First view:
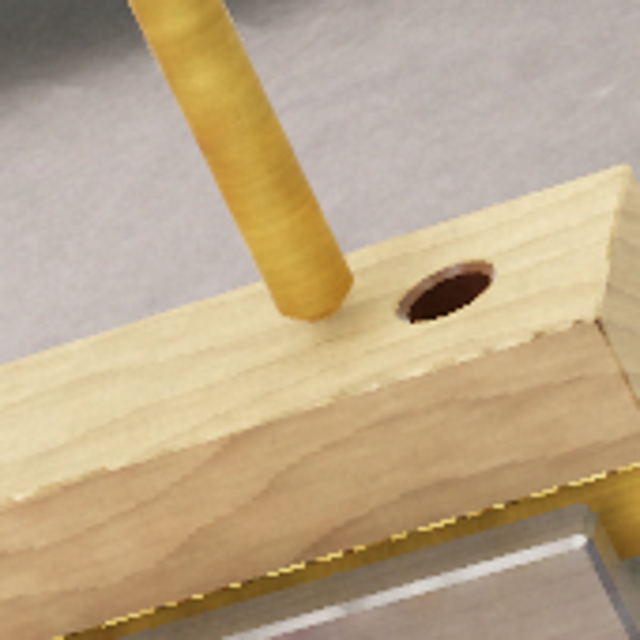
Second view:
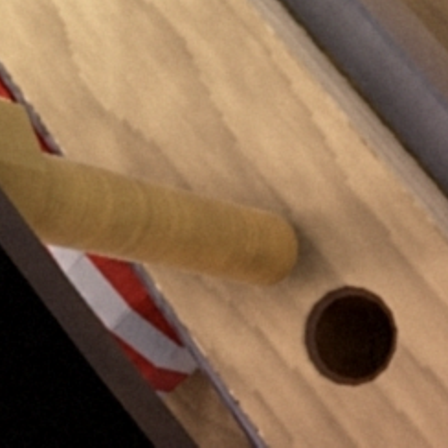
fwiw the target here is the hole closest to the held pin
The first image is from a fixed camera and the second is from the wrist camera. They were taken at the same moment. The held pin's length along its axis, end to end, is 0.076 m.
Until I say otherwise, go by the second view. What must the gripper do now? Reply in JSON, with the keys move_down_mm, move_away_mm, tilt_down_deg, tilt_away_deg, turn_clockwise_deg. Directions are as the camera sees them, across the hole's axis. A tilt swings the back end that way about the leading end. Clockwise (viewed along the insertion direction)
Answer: {"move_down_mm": 4.3, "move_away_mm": -7.7, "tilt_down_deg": -3, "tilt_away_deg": 0, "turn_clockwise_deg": 0}
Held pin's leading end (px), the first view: (322, 308)
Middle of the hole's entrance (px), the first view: (445, 289)
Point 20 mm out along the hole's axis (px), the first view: (329, 56)
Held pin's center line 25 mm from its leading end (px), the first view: (185, 21)
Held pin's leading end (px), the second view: (271, 251)
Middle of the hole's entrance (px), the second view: (349, 335)
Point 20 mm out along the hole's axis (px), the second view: (233, 298)
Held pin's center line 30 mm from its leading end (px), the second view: (74, 205)
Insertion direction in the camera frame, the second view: [0.60, 0.29, 0.74]
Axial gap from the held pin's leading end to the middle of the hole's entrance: 2 mm
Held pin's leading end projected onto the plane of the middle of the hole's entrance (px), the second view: (280, 254)
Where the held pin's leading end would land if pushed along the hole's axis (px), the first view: (332, 328)
